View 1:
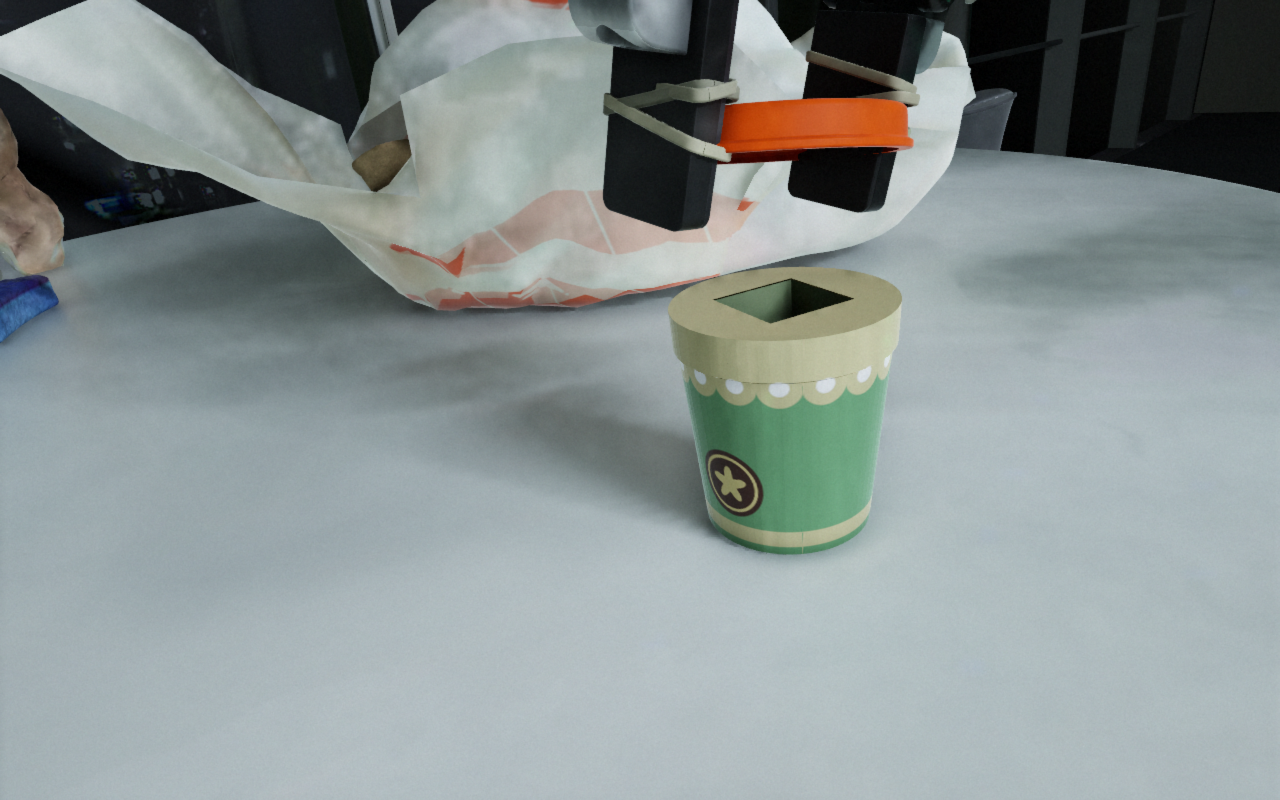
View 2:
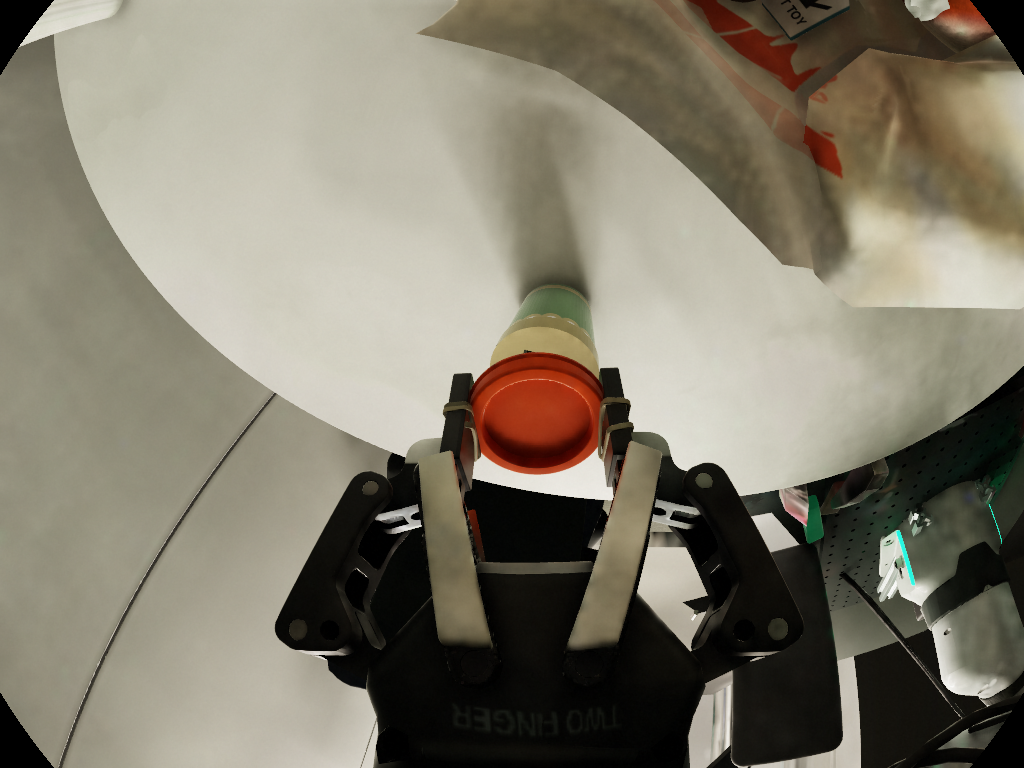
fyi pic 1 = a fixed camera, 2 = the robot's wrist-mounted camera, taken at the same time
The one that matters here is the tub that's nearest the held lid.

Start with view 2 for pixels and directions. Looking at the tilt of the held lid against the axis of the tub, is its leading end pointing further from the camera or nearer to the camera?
Further

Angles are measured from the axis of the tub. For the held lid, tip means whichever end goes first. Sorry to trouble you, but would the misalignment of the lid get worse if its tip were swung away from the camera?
Yes

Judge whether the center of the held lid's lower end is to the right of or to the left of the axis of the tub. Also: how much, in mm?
1 mm right

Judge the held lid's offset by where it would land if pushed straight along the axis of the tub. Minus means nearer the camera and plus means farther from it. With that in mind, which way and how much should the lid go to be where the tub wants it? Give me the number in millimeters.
+3 mm

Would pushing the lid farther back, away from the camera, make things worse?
No
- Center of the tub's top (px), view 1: (781, 299)
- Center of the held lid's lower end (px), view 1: (770, 157)
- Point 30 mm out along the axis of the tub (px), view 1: (777, 145)
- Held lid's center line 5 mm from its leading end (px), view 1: (770, 129)
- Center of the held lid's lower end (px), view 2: (537, 414)
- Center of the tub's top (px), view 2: (543, 374)
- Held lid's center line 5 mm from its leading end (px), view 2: (537, 422)
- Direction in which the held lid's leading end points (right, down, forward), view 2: [0.04, -0.55, 0.83]
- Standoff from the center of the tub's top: 28 mm
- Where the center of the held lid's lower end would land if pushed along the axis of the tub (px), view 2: (546, 368)
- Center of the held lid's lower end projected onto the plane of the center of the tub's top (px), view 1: (774, 294)

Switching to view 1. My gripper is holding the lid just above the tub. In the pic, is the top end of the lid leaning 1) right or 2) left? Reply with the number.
1

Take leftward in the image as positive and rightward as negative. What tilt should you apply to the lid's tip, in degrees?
-2°
